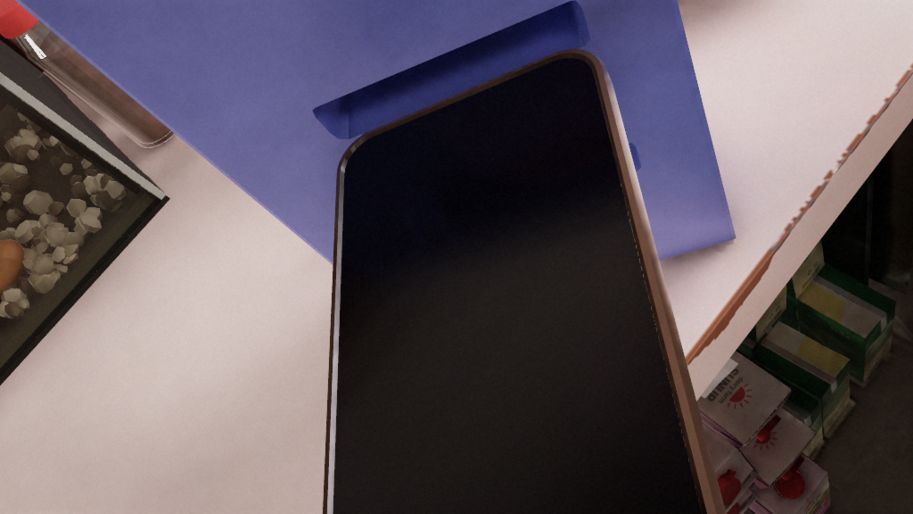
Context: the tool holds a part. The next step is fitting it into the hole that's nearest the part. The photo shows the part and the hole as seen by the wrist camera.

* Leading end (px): (464,103)
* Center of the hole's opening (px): (447,77)
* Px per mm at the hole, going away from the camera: 2.7
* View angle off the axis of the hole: 43°

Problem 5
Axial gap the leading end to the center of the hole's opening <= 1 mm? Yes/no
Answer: No
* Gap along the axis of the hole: 14.6 mm
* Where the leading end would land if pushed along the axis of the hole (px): (460,64)

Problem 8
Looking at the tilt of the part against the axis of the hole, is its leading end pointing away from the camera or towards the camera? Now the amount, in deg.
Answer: Away, 1°

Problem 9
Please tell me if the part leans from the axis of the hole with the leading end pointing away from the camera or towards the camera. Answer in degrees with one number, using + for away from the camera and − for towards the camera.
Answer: 1

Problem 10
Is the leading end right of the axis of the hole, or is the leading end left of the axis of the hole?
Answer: Right

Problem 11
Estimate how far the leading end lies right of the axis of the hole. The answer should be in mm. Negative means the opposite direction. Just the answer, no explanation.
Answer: 3.9

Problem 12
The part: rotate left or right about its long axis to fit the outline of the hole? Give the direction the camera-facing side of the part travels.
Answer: Right

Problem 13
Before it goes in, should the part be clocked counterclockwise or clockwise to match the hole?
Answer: clockwise

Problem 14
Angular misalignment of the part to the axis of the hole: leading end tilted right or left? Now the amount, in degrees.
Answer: 0°

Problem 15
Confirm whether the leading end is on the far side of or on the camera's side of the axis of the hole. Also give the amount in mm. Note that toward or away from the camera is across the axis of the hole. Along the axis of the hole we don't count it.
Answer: Camera's side, 4.1 mm
